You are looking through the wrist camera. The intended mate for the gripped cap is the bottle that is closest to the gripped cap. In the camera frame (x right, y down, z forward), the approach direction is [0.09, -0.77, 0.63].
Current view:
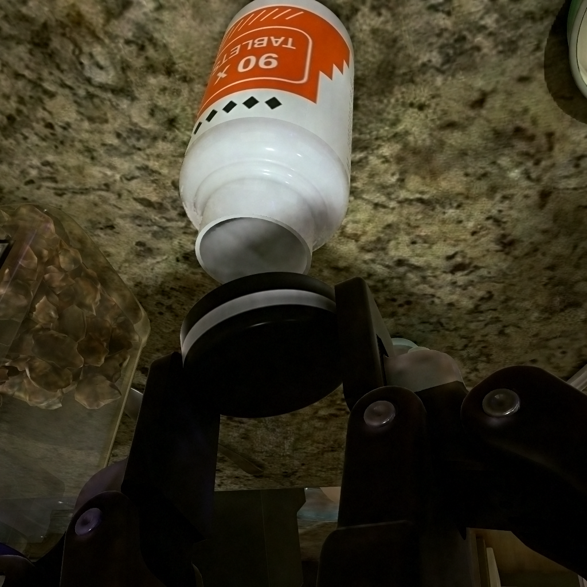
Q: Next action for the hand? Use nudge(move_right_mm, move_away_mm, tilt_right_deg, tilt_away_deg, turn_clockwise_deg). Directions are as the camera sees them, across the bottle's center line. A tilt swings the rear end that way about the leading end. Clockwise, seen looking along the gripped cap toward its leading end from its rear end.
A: nudge(-5.6, 1.6, -16, 4, 0)
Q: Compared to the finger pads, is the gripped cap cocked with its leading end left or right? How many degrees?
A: 1° left
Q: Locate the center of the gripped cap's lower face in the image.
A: (263,327)
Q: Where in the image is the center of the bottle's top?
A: (253,256)
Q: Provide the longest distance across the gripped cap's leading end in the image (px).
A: 166
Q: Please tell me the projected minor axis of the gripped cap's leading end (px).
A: 100
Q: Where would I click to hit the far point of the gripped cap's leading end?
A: (256,373)
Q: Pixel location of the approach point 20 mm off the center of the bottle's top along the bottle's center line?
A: (242,315)
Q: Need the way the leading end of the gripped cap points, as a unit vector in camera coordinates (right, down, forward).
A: [-0.20, -0.75, 0.64]
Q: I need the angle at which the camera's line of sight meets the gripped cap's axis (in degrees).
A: 53
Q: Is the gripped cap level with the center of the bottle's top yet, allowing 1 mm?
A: No
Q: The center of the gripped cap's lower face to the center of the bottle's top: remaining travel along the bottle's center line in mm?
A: 23.7 mm
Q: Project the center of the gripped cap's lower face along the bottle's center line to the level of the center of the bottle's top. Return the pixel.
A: (274,256)
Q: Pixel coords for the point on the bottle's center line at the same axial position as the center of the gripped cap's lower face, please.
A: (240,327)
